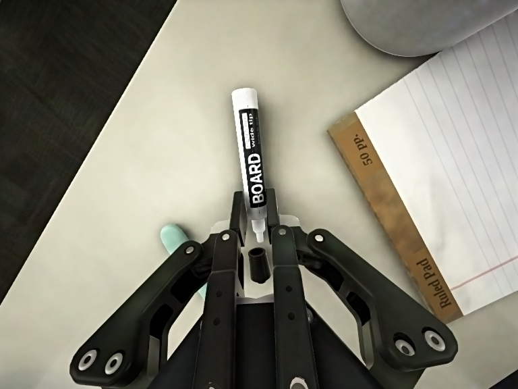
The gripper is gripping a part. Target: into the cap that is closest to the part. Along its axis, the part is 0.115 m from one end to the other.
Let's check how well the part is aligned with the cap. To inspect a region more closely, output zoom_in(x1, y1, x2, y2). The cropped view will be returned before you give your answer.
zoom_in(210, 180, 310, 280)
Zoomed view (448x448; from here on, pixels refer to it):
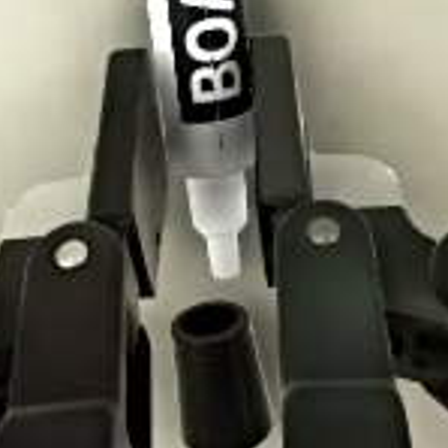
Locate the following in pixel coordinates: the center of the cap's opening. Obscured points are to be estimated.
x=209, y=320
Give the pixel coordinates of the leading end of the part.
x=226, y=276
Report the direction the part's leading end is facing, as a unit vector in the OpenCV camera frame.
[0.10, 0.95, 0.28]
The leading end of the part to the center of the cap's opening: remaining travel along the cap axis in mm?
7 mm
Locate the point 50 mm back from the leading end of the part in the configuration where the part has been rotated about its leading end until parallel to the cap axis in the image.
x=184, y=21
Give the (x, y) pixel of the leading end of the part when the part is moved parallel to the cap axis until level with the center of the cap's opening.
x=231, y=308
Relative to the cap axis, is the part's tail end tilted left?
No
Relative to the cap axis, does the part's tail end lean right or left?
Right
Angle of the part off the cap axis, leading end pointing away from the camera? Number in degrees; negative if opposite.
5
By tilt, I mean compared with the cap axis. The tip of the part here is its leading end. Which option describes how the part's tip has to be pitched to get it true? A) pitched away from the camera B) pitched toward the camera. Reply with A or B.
B
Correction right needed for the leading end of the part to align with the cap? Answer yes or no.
No
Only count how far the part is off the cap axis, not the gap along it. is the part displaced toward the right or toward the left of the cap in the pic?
toward the right
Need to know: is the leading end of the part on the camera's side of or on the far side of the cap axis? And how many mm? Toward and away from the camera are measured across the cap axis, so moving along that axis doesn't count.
Far side, 3 mm
